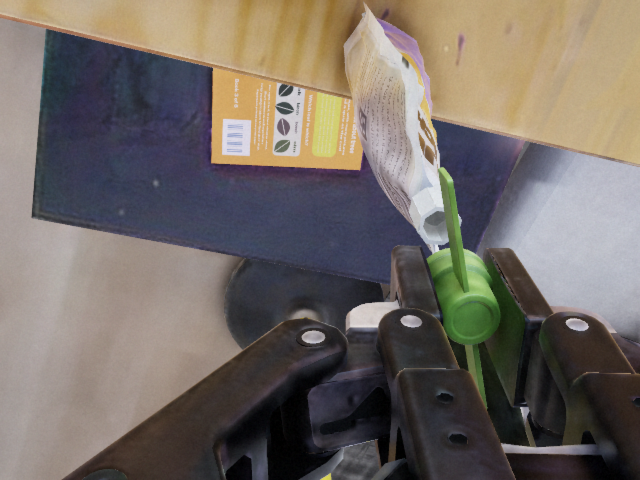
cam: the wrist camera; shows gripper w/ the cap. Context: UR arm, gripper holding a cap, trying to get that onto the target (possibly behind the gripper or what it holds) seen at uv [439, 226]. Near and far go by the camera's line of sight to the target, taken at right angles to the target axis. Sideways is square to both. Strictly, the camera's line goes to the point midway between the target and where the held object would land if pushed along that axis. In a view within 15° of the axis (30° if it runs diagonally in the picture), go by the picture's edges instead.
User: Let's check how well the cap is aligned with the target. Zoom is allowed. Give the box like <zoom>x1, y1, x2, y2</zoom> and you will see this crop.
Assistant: <zoom>310, 130, 540, 360</zoom>
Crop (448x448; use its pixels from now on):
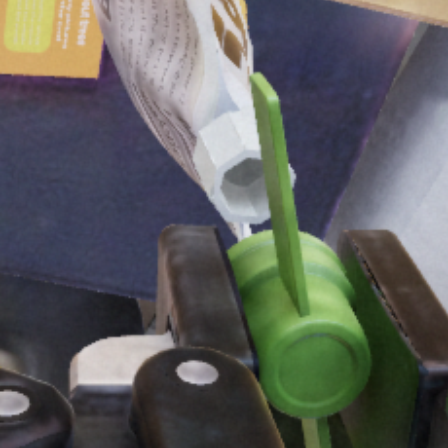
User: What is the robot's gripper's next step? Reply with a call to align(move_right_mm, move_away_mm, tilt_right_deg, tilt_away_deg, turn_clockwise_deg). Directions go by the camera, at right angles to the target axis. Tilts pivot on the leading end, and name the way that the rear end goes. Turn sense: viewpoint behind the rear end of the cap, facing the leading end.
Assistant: align(3.2, 0.1, -3, 7, 0)
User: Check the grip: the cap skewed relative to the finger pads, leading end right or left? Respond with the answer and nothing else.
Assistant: left
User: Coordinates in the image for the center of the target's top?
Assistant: [252, 187]
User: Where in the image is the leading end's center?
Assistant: [273, 293]
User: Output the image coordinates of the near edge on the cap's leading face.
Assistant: [246, 235]
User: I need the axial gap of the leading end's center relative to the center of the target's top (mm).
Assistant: 25.2
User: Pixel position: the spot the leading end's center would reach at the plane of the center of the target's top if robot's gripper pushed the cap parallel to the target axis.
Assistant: [230, 196]
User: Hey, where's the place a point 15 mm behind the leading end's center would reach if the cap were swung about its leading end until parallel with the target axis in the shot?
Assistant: [305, 364]
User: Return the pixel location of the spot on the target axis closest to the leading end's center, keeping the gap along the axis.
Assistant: [298, 284]
